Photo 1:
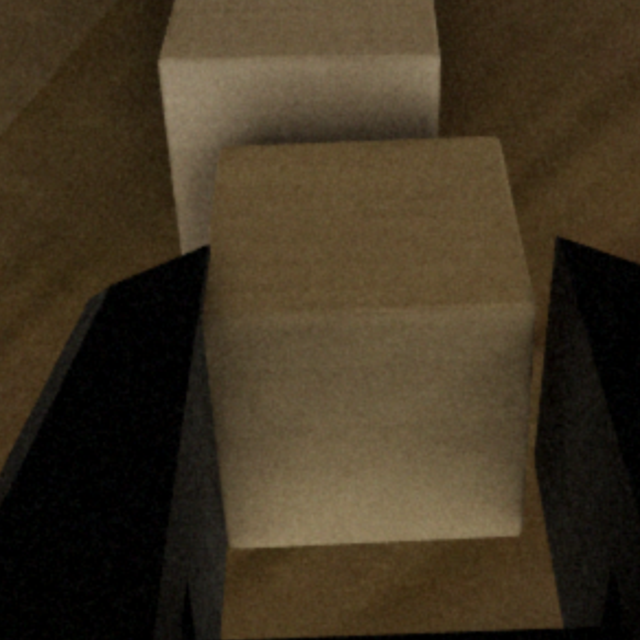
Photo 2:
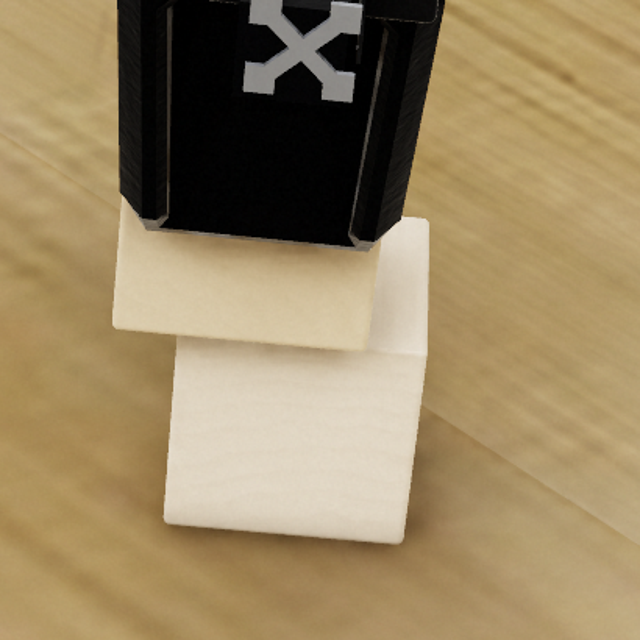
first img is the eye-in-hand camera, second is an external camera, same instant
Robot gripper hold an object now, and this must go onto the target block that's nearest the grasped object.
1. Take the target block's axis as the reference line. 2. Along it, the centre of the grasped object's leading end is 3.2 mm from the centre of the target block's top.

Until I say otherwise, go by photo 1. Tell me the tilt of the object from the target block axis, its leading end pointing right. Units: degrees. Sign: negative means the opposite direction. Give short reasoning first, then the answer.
Leading end at (364, 252)
20 mm back along its center line: (369, 377)
If it were straight, that would be at (365, 380)
The difference has a component of 3.3 px right
At about 10.71 px/mm, that's 3.3 / 10.71 = 0.3 mm
Its rear end leans asin(0.3 / 20) = 1° that way, so its leading end points left
So: -1

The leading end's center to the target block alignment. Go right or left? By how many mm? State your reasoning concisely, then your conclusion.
Leading end at (364, 252), target block at (304, 178)
Gap along the axis ≈ 3.2 mm
Pushed straight on, it lands at (364, 234)
Its miss has a component of 60.4 px right
Scale that way ≈ 9.37 px/mm
Offset = 60.4 / 9.37 = 6.4 mm
So: 6.4 mm left

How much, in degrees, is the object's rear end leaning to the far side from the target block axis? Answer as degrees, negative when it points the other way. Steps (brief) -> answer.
If it were straight, the object would be seen about 36° from end-on
It's seen about 36° from end-on
Its rear end leans 36 - 36 = 0°
So: 0

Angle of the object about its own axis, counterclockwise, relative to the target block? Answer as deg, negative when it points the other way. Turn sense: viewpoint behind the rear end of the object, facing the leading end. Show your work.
Across its leading end, its midline runs from (232, 257) to (495, 247)
Matched to the target block, that would run from (232, 255) to (495, 249)
So it's rolled about 1° counterclockwise
So: 1

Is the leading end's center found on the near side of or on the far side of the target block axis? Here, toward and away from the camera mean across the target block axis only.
far side

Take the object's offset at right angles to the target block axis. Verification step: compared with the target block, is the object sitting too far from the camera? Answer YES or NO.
YES
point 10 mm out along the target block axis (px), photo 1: (301, 234)
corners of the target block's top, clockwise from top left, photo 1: (154, 59), (442, 56), (436, 283), (183, 287)
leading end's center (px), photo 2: (243, 270)
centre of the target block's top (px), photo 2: (307, 270)
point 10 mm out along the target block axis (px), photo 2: (315, 197)
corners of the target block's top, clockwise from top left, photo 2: (192, 193), (430, 216), (428, 352), (176, 329)
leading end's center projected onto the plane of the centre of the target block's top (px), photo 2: (241, 294)
